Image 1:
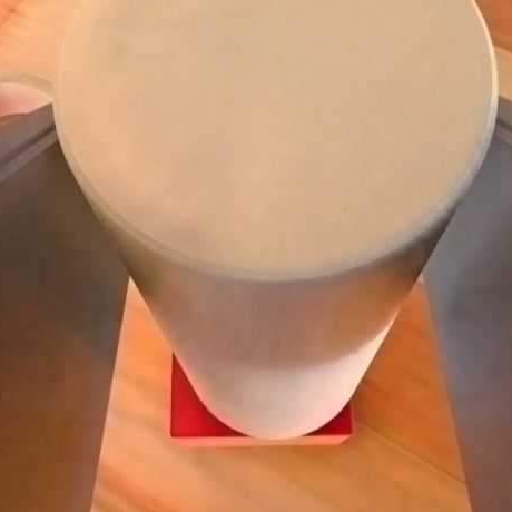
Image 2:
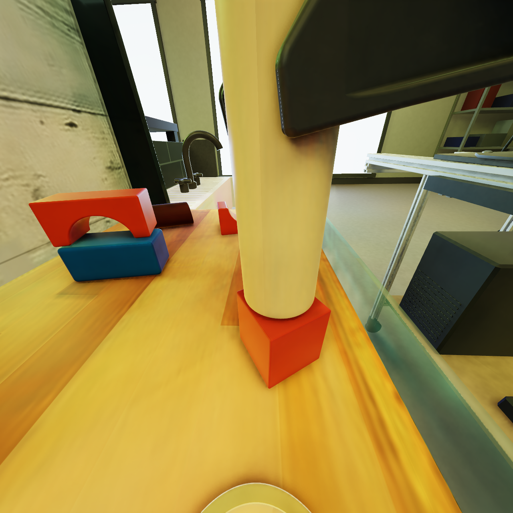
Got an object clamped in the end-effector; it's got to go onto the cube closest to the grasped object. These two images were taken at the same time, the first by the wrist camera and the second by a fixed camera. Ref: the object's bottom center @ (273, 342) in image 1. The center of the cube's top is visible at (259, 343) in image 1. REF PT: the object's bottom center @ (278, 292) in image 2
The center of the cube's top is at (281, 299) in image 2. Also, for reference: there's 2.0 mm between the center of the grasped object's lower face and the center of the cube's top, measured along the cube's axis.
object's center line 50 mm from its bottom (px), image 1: (272, 246)
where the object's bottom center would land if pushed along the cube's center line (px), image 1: (273, 344)
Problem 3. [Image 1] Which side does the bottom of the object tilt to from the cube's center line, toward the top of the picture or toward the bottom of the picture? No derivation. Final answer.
down
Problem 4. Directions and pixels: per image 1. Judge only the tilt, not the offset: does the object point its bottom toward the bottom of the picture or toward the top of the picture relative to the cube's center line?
down
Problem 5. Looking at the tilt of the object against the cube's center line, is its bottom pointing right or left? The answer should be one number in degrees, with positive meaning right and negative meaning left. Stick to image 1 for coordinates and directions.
0.1
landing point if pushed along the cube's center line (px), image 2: (278, 296)
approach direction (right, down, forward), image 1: [0.04, 0.45, 0.89]
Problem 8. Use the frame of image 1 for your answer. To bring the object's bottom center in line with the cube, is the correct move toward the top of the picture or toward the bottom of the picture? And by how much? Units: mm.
up, 0.2 mm
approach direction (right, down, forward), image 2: [0.02, 0.86, 0.50]
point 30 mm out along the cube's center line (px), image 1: (256, 303)
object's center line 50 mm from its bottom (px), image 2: (281, 160)
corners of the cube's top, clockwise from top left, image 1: (172, 259), (342, 256), (355, 436), (168, 439)
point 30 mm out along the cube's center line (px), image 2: (285, 232)
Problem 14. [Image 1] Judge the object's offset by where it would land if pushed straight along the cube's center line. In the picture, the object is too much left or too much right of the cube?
Too much right
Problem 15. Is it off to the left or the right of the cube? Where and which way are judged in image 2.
left
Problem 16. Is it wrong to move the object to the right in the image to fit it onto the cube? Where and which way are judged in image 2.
No
